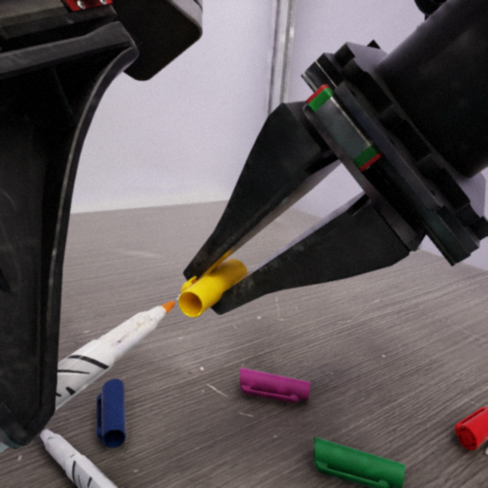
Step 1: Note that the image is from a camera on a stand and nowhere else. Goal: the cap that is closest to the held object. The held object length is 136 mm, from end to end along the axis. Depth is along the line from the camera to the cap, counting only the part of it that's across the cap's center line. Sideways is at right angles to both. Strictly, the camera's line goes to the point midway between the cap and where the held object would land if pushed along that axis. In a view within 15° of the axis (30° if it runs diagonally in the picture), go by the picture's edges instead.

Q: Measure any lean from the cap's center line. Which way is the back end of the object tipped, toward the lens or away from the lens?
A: Away from the lens

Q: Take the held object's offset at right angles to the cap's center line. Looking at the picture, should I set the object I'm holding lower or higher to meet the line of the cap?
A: lower
